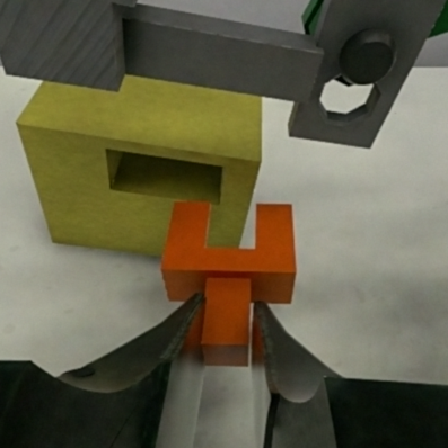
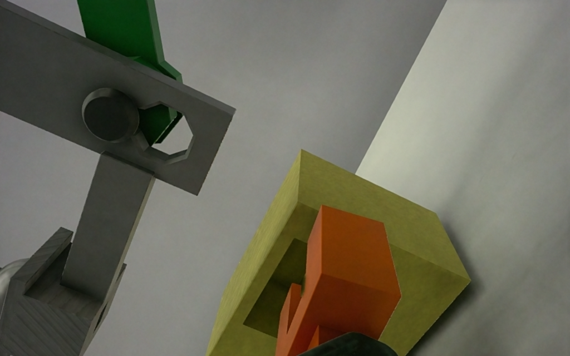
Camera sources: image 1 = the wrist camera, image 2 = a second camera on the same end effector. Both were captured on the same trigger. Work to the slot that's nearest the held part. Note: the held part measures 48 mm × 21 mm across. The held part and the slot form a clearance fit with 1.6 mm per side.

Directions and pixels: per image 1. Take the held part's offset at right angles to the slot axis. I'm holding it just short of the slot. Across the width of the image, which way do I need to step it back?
To the left.

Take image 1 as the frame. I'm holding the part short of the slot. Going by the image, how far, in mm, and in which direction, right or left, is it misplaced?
31.6 mm, right

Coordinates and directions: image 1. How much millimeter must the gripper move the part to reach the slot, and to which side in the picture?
31.6 mm to the left

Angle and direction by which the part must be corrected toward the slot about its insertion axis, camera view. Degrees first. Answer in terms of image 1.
10° clockwise

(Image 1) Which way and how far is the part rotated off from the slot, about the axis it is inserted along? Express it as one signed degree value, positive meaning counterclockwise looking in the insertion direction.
+10°

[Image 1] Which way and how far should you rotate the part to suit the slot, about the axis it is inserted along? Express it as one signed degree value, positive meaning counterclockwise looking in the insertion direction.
-10°
